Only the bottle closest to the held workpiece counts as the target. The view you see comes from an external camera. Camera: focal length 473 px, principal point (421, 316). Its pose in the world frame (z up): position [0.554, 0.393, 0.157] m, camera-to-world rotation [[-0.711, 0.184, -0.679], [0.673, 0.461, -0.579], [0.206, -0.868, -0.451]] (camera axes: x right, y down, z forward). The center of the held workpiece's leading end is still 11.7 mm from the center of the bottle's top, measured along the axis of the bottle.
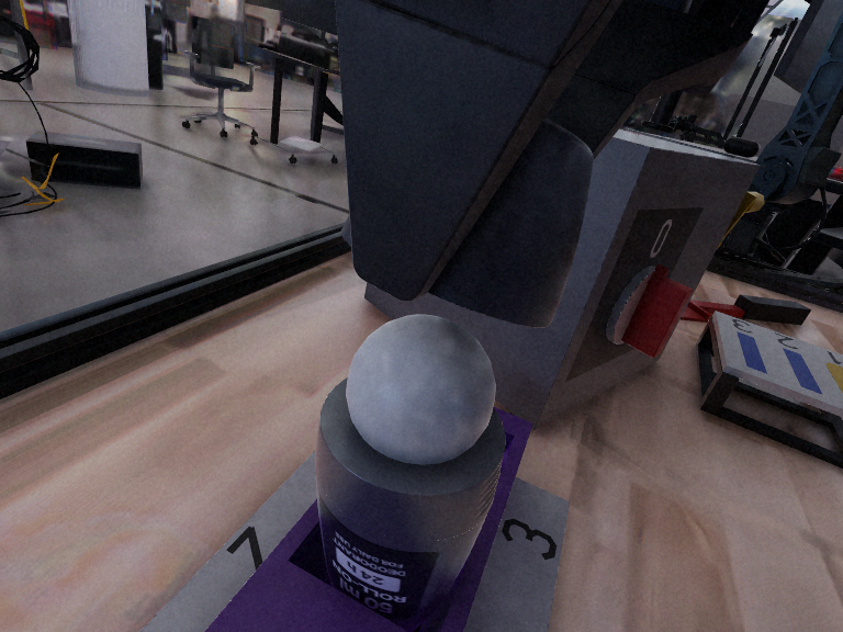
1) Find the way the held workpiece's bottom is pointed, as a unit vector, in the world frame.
[0.25, -0.01, -0.97]
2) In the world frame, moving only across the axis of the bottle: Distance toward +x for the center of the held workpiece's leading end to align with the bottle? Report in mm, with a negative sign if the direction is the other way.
-0.1
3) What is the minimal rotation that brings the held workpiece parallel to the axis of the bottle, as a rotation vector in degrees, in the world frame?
[1, 15, 0]
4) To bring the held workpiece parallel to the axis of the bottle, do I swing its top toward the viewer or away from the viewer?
Toward
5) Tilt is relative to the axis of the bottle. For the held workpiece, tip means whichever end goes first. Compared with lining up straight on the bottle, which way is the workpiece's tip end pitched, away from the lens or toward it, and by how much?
Toward the lens, 11°
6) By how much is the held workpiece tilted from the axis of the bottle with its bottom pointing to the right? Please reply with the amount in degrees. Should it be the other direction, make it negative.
-10
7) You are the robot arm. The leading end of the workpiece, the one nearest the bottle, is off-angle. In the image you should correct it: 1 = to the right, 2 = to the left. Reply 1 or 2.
1
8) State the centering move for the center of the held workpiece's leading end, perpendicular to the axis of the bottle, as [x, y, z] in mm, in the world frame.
[-0.1, 0.6, 0.0]
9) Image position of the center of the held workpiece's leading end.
(447, 274)
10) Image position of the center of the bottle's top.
(436, 325)
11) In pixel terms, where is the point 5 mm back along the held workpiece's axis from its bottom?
(457, 251)
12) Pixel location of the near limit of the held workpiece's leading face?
(444, 300)
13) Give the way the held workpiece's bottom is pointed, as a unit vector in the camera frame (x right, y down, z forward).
[-0.39, 0.88, 0.27]
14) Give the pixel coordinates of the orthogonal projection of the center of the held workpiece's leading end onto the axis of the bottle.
(449, 275)
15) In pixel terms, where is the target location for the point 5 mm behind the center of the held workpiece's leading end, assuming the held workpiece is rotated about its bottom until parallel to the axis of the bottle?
(452, 251)
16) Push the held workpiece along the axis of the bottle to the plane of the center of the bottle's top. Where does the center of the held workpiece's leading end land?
(434, 324)
